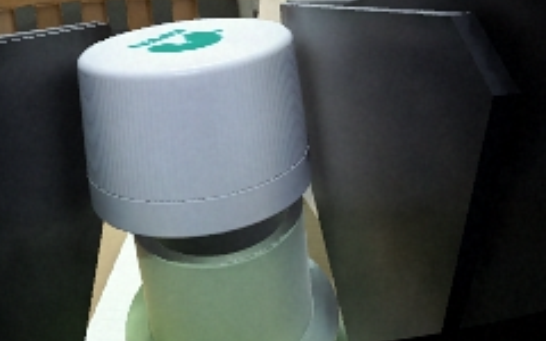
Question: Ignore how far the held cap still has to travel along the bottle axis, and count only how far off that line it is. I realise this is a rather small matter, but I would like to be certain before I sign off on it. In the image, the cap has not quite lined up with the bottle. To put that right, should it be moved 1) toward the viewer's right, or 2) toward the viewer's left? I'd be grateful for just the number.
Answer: 1
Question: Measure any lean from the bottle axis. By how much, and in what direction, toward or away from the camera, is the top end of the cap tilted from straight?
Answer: 11° away from the camera
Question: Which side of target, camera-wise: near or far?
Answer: Near.
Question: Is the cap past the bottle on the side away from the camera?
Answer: No
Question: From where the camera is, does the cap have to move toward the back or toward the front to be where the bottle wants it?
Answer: back
